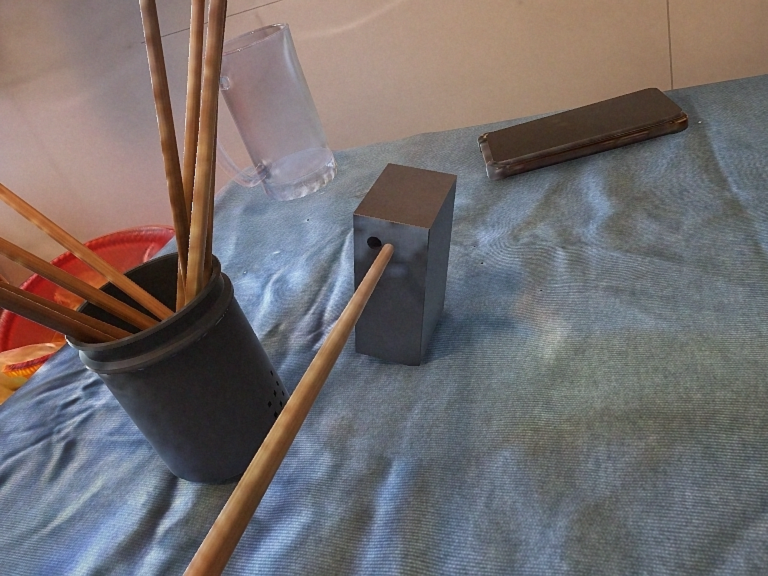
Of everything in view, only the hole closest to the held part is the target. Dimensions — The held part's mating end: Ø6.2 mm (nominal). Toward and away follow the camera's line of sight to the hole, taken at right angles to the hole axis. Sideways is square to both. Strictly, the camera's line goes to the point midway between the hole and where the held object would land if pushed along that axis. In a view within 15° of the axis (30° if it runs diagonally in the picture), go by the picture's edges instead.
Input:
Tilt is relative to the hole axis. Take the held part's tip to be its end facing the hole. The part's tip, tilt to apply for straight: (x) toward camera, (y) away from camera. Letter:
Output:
x
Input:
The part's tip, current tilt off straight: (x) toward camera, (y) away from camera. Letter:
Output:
y
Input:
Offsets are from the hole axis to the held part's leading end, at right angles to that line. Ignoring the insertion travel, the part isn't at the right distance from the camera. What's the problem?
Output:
It's too close to the camera.
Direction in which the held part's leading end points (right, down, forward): [0.23, -0.45, 0.86]
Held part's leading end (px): (389, 247)
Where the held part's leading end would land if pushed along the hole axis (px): (390, 245)
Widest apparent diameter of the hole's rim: 16 px
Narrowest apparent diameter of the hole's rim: 12 px
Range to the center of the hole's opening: 32.0 cm
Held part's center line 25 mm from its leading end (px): (377, 268)
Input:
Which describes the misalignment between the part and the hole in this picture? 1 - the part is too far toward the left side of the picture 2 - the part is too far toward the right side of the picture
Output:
2
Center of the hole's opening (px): (374, 243)
